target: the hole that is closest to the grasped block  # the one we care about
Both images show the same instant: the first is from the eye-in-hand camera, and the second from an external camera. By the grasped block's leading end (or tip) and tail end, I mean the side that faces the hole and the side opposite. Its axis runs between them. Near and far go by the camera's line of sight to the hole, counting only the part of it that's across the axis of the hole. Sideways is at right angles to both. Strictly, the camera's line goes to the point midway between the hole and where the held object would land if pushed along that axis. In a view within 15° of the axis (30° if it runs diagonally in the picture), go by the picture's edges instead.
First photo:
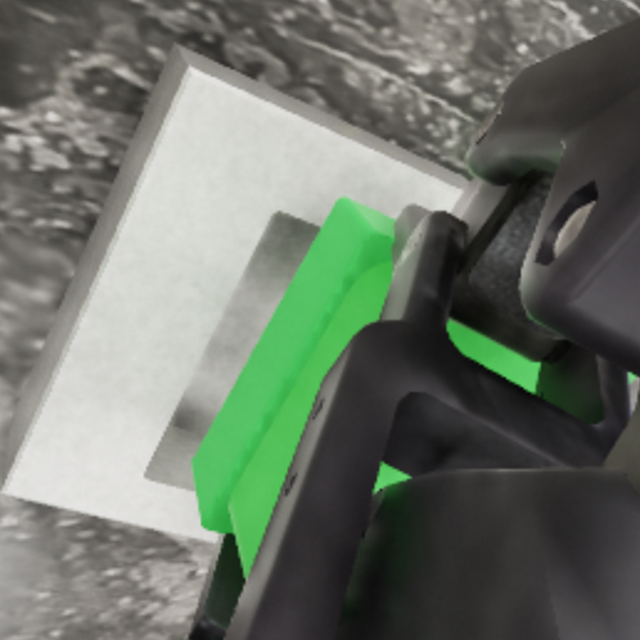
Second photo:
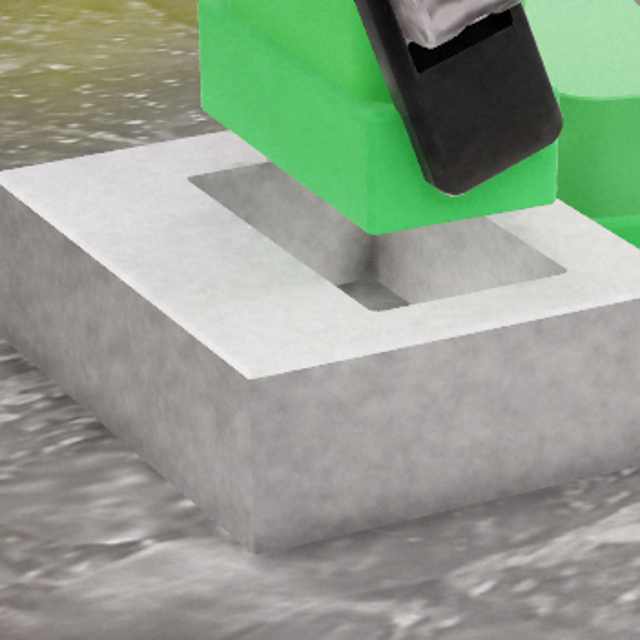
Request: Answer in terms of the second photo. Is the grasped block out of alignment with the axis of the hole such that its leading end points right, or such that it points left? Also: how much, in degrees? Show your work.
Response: Leading end at (373, 154)
10 mm back along its center line: (373, 92)
If it were straight, that would be at (372, 92)
The difference has a component of 0.7 px right
At about 6.55 px/mm, that's 0.7 / 6.55 = 0.1 mm
Its tail end leans asin(0.1 / 10) = 1° that way, so its leading end points left
=> 1° left
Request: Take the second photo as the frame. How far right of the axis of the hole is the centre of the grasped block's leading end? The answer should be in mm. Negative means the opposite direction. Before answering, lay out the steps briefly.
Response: Leading end at (373, 154), hole at (371, 223)
Gap along the axis ≈ 7.3 mm
Pushed straight in, it lands at (374, 198)
Its miss has a component of 3.0 px right
Scale that way ≈ 6.53 px/mm
Offset = 3.0 / 6.53 = 0.5 mm
=> 0.5
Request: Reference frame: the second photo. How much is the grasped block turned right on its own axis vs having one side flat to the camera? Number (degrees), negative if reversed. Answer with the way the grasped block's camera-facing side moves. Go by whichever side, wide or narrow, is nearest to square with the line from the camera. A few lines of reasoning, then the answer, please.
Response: Across its leading end, its midline runs from (281, 169) to (464, 139)
Square to the camera, that would run from (271, 154) to (475, 153)
So it's rolled about 26° right
=> 26
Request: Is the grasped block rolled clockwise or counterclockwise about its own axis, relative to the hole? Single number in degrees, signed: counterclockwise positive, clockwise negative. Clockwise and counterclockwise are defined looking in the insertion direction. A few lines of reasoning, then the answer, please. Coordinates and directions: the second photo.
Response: Across its leading end, its midline runs from (281, 169) to (464, 139)
Matched to the hole, that would run from (282, 170) to (463, 138)
So it's rolled about 2° clockwise
=> -2
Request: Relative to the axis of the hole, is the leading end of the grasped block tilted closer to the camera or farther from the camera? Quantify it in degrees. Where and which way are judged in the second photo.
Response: 0°
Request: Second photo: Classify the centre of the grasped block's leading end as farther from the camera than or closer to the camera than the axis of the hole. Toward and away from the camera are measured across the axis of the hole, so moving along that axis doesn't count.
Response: farther
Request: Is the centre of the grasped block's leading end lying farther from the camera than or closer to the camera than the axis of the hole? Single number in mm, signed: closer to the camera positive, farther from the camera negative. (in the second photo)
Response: -10.7
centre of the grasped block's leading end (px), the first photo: (328, 362)
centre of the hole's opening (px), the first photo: (277, 374)
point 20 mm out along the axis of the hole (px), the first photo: (299, 430)
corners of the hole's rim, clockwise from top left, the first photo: (275, 208), (417, 266), (278, 513), (141, 478)
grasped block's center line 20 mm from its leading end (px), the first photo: (359, 420)
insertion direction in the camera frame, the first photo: [-0.21, -0.38, 0.90]
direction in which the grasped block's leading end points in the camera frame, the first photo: [-0.21, -0.39, 0.90]
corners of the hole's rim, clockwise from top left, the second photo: (183, 177), (370, 142), (571, 272), (372, 313)
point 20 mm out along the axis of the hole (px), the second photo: (369, 98)
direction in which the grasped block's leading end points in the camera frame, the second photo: [-0.01, 0.91, 0.40]
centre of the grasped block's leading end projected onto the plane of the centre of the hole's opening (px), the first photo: (319, 344)
